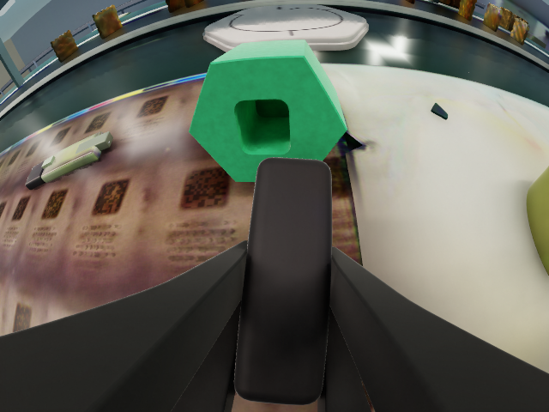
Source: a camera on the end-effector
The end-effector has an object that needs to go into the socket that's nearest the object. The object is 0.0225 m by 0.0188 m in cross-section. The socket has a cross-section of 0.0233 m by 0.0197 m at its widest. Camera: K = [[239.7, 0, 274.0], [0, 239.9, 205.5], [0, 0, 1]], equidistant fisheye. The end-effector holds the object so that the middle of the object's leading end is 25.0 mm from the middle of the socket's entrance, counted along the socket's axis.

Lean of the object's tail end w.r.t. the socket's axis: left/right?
Right

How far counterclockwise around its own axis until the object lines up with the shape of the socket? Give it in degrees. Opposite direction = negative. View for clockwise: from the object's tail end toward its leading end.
4

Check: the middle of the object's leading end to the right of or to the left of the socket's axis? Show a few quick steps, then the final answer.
Leading end at (294, 174), socket at (263, 128)
Gap along the axis ≈ 25.0 mm
Pushed straight in, it lands at (297, 132)
Its miss has a component of 34.8 px right
Scale that way ≈ 2.74 px/mm
Offset = 34.8 / 2.74 = 12.7 mm
Answer: Right

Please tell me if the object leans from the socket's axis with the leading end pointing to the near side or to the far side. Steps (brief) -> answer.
If it were straight, the object would be seen about 39° from end-on
It's seen about 60° from end-on
Its tail end leans 60 - 39 = 21° to the far side, so its leading end points to the near side
Answer: Near side

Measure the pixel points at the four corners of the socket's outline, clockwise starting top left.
(232, 101), (288, 98), (290, 154), (242, 154)

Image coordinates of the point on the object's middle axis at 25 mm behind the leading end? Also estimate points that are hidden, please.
(288, 263)
